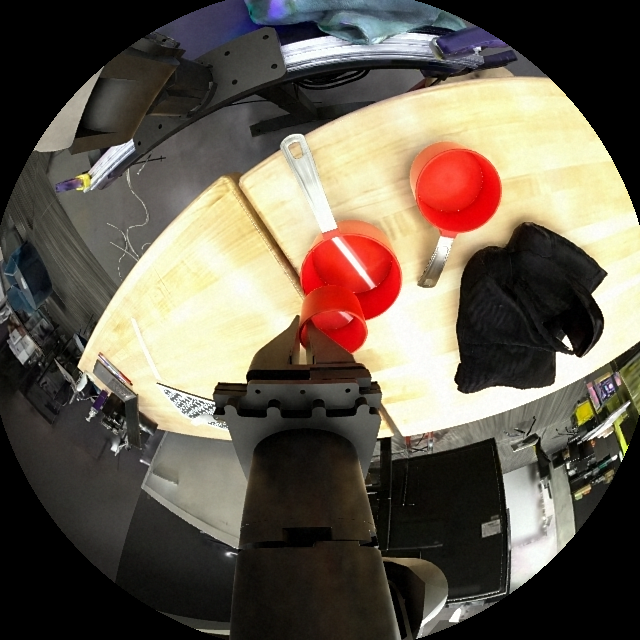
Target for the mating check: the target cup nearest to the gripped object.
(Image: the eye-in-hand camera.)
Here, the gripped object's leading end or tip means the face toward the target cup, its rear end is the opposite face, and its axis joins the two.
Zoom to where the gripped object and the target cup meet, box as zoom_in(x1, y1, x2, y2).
zoom_in(220, 170, 430, 380)
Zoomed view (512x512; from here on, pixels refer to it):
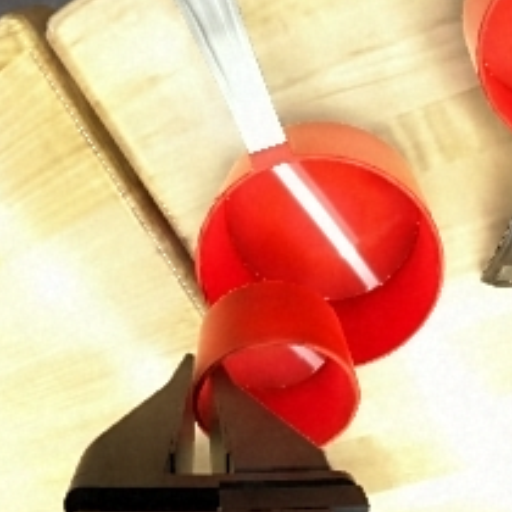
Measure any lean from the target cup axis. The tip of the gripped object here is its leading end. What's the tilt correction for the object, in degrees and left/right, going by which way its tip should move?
10° right
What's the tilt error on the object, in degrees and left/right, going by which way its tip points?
10° left
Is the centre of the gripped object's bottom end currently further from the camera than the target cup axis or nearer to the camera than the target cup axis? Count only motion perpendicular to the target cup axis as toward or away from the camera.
Further
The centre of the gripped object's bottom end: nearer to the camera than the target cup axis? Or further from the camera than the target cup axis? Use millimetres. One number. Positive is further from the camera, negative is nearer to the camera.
+23
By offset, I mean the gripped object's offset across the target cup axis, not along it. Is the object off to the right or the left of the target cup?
It's off to the left.
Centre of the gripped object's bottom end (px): (269, 337)
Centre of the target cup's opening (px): (319, 275)
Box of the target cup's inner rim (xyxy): [201, 160, 439, 366]
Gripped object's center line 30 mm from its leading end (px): (275, 395)
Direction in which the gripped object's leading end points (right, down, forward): [-0.03, -0.65, 0.76]
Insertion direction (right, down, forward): [0.14, -0.64, 0.76]
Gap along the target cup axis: 9 mm
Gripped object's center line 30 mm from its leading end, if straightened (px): (259, 394)
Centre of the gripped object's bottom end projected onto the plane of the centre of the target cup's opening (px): (271, 322)
